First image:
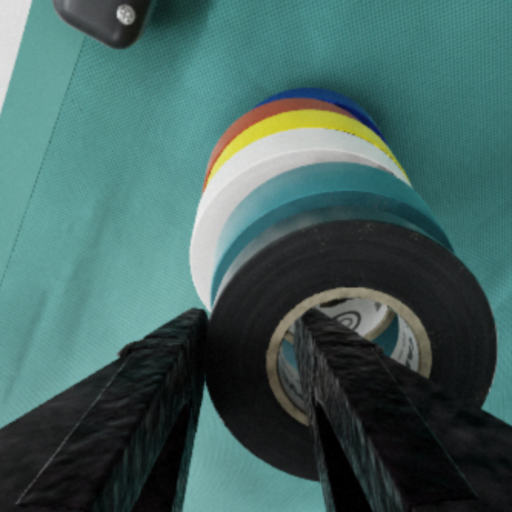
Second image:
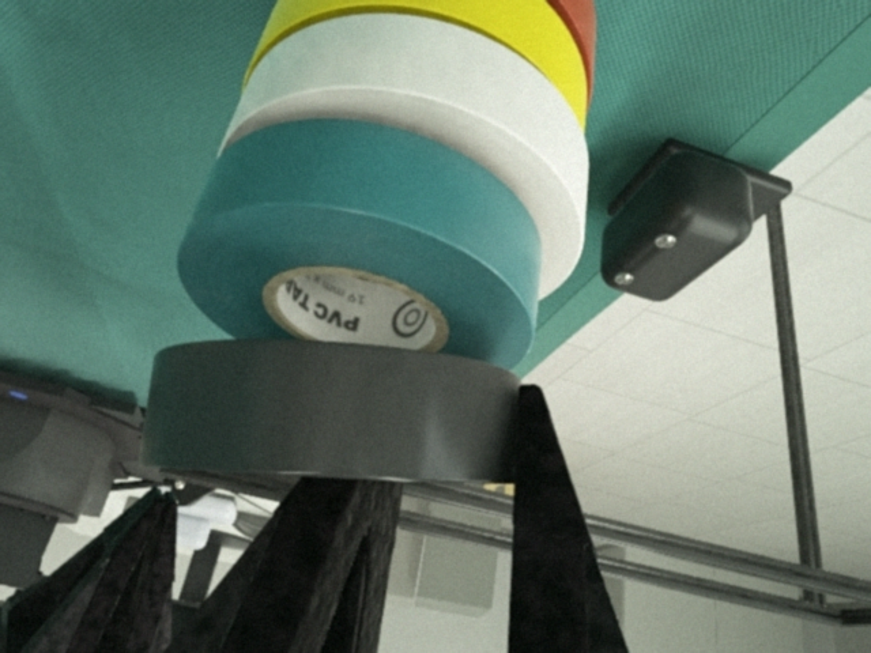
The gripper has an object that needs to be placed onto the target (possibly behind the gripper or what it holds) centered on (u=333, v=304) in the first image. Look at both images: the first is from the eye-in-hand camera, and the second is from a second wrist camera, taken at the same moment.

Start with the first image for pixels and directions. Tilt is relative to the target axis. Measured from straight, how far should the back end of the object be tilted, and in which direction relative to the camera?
16.9°, away from the camera
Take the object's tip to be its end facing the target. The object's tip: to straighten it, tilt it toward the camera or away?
Toward, by 16.9°.
